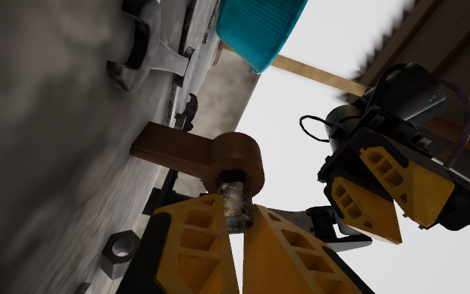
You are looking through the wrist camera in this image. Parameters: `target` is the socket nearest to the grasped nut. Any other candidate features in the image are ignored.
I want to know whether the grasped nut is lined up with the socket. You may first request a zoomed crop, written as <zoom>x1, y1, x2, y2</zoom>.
<zoom>190, 130, 290, 230</zoom>
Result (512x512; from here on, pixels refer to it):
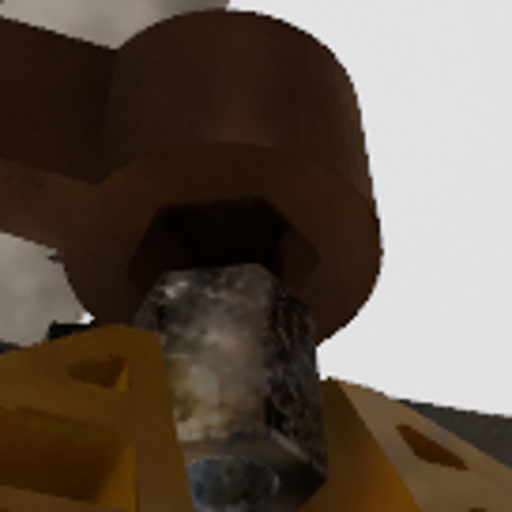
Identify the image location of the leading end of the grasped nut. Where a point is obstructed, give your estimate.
(221,320)
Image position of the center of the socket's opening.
(222,265)
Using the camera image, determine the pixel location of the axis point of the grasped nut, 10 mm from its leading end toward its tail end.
(222,403)
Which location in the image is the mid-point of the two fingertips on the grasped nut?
(217,388)
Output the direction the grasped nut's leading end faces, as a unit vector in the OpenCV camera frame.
[-0.02, -0.64, 0.77]
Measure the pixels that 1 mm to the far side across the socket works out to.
6.8
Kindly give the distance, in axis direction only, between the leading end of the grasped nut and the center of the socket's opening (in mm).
3 mm
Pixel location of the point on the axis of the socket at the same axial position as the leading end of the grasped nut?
(222,283)
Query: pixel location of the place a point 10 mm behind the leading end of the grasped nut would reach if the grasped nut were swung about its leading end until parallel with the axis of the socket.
(220,399)
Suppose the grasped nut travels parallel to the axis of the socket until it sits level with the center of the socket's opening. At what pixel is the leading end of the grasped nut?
(221,302)
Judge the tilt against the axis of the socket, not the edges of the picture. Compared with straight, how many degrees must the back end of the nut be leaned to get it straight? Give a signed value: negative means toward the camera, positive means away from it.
-4°
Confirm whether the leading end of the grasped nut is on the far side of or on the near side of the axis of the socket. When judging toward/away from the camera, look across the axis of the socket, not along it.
Far side
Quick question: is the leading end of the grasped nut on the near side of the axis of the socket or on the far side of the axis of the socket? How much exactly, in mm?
Far side, 6 mm
